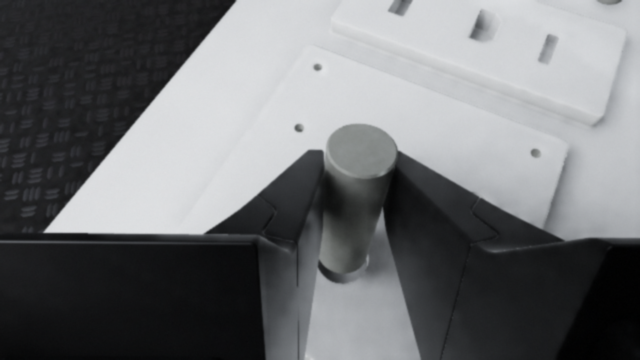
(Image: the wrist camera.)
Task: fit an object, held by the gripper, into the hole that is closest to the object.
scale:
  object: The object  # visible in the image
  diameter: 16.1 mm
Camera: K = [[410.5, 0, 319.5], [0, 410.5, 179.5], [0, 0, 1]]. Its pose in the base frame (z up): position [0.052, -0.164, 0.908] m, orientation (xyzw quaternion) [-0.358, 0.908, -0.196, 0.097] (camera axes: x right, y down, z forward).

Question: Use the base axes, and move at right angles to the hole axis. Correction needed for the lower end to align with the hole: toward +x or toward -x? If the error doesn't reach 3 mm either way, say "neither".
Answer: neither

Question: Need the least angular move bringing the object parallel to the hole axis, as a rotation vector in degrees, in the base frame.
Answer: [-12, -4, 0]

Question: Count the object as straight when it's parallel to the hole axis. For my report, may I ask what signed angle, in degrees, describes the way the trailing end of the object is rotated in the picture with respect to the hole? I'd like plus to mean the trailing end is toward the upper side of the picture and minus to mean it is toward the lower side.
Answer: +11°

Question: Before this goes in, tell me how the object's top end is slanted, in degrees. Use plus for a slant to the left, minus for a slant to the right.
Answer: -5°

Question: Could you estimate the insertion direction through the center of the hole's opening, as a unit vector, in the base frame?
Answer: [0.00, 0.00, -1.00]

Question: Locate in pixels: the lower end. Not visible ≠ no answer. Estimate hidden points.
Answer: x=342, y=250

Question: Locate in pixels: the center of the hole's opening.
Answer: x=342, y=257

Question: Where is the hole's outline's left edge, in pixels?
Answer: x=316, y=257

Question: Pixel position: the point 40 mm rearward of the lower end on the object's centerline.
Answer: x=357, y=174

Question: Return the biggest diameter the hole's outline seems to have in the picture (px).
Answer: 52 px

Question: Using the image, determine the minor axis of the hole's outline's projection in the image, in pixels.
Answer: 51 px

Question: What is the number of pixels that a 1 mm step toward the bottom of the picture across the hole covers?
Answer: 3.0

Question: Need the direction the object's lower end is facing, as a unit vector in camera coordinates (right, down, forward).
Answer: [-0.05, 0.60, 0.80]

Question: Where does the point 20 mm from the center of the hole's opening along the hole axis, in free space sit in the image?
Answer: x=343, y=239

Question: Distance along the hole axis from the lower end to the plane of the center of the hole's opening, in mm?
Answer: Unclear from nearly end-on: probably 0 to 9 mm. A look from the side would settle it.

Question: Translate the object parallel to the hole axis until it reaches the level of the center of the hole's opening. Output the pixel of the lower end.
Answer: x=341, y=255

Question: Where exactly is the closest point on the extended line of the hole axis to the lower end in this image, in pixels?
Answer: x=342, y=252

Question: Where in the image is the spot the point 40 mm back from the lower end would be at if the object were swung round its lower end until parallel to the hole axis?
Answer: x=344, y=203
